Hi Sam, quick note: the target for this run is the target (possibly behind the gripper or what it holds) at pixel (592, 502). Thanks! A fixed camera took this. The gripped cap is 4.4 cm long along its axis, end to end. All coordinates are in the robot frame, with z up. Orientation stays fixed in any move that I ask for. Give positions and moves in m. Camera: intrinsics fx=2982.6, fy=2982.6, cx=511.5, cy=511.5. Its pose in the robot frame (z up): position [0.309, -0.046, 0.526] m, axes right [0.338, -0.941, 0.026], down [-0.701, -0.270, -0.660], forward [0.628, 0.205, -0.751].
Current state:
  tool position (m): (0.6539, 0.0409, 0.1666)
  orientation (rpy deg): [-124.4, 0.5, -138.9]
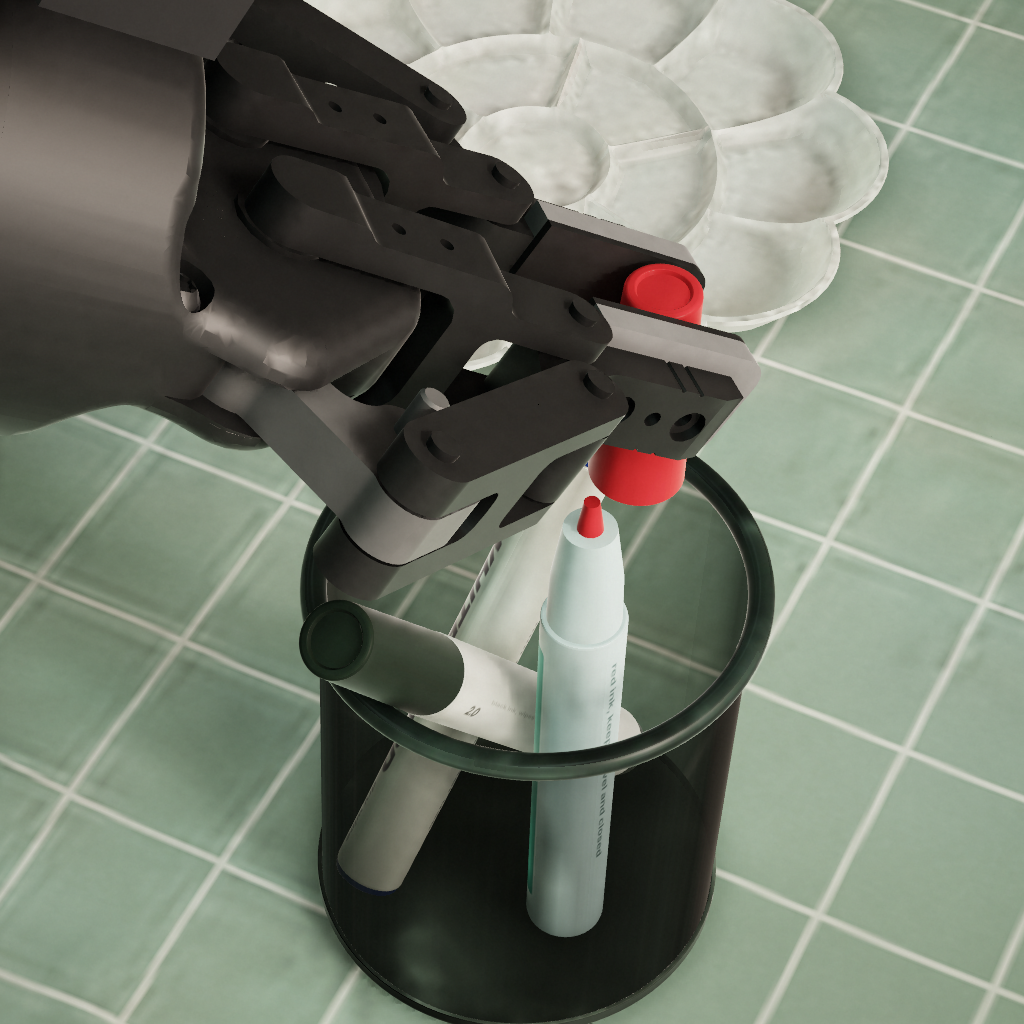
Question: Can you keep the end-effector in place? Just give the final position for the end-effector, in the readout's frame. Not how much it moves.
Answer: (0.6539, 0.0409, 0.1666)

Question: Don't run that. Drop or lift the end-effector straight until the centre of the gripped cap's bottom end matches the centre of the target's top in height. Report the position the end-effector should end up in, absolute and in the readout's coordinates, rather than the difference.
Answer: (0.6539, 0.0409, 0.1615)

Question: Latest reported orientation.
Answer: [-124.4, 0.5, -138.9]
